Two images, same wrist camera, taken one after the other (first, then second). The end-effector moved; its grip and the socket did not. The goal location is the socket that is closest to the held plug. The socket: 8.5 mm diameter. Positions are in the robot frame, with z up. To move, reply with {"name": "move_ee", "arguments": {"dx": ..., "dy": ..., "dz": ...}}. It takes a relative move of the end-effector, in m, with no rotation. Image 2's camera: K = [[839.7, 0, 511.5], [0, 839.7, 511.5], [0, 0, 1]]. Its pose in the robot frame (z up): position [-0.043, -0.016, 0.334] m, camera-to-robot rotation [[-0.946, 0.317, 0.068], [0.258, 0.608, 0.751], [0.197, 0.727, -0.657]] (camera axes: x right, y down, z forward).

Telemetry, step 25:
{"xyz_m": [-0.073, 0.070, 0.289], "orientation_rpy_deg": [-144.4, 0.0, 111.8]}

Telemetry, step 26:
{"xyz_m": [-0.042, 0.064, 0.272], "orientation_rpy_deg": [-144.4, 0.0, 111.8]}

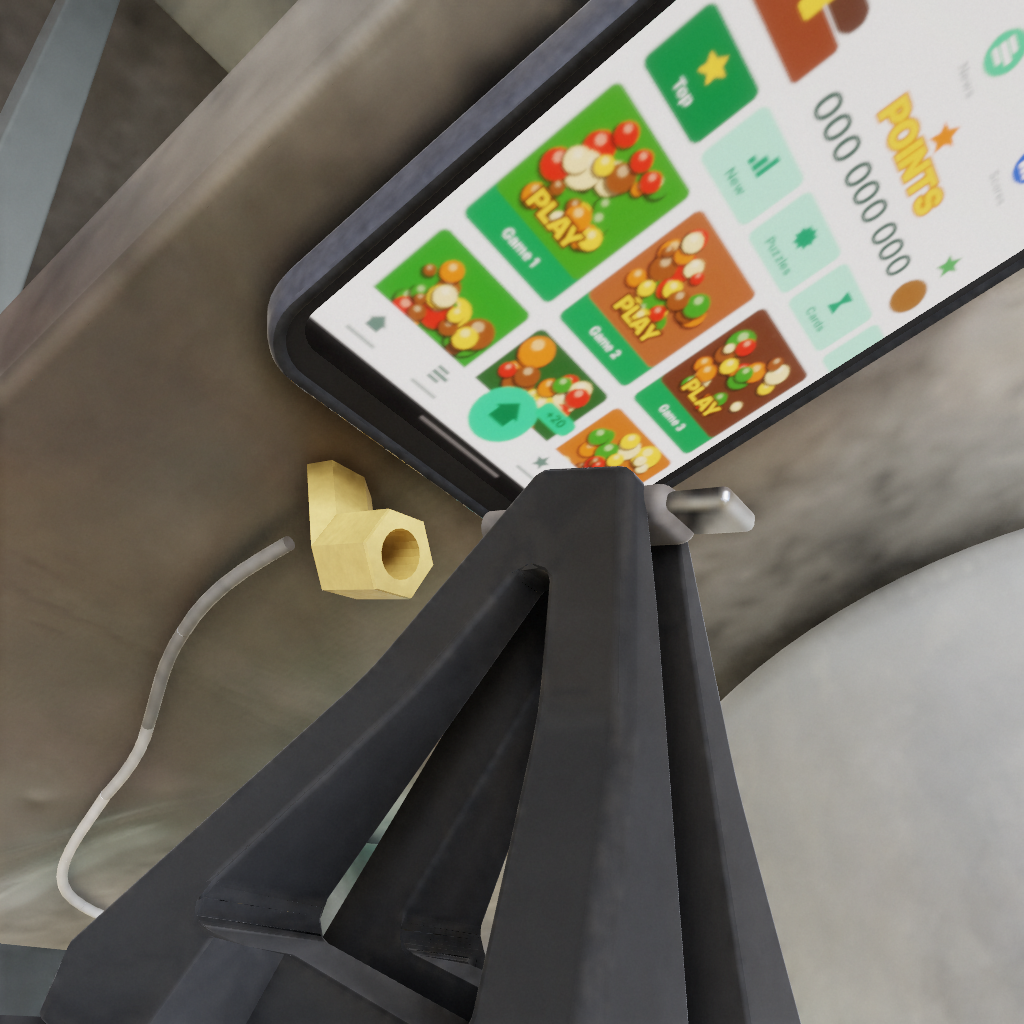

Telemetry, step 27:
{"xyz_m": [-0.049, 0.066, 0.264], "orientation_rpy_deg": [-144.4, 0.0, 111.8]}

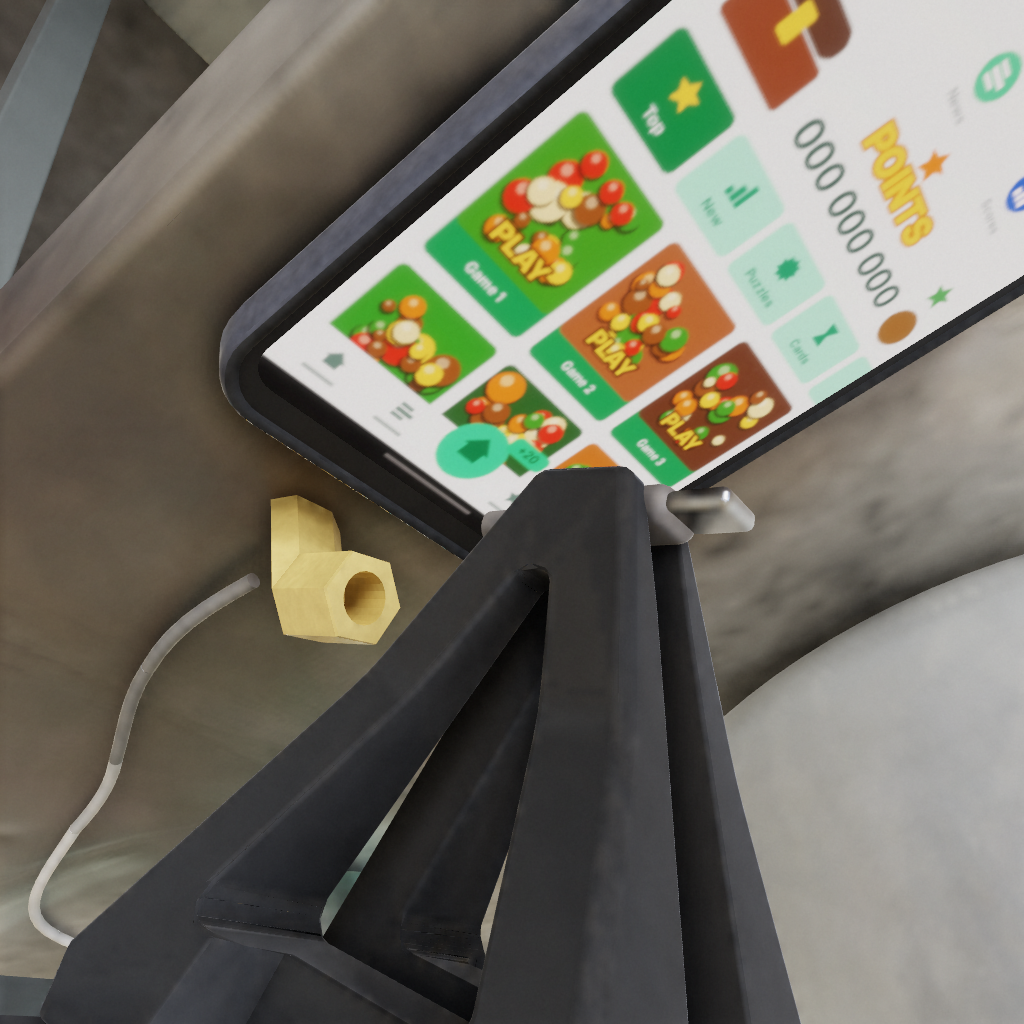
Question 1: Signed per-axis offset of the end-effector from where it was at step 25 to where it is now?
[0.024, -0.004, -0.025]
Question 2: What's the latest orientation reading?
[-144.4, 0.0, 111.8]
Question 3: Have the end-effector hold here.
{"name": "move_ee", "arguments": {"dx": 0.000, "dy": 0.000, "dz": 0.000}}
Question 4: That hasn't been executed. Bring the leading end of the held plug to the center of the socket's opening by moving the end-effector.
{"name": "move_ee", "arguments": {"dx": 0.024, "dy": 0.013, "dz": -0.006}}
